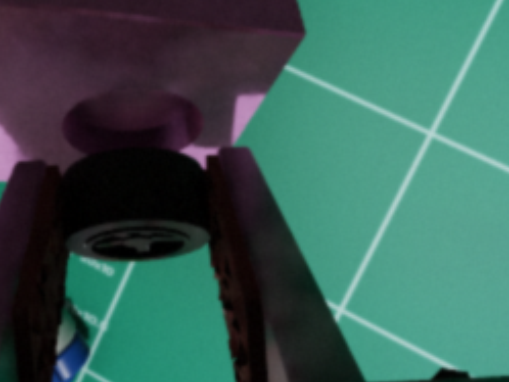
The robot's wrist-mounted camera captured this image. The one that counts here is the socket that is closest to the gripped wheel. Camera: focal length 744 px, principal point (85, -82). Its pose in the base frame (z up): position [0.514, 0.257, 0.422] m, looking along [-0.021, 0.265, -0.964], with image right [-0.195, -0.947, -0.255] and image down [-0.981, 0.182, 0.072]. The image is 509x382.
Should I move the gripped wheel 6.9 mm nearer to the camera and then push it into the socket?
Not yet. That move goes the wrong way. Swing the gripped wheel's back end 7 deg nearer to the camera, pivoting on its leading end. Shift the gripped wheel 6.9 mm further from the camera. Then slide it straight in.
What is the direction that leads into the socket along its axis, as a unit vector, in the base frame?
[0.67, 0.07, -0.74]
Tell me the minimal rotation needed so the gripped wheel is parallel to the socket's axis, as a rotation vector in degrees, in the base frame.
[1, 7, 1]
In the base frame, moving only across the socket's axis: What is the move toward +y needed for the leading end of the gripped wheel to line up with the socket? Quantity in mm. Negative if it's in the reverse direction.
1.2
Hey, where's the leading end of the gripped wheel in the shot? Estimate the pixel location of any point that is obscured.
(132, 173)
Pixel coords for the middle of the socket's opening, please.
(132, 127)
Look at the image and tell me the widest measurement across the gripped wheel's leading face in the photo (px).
145
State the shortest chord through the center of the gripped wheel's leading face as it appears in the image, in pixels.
52
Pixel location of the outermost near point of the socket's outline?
(130, 88)
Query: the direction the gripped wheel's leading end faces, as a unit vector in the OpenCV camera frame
[-0.03, -0.78, 0.63]
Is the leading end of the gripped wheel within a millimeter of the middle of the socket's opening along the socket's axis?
no
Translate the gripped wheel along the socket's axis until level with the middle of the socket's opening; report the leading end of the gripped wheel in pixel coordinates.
(128, 107)
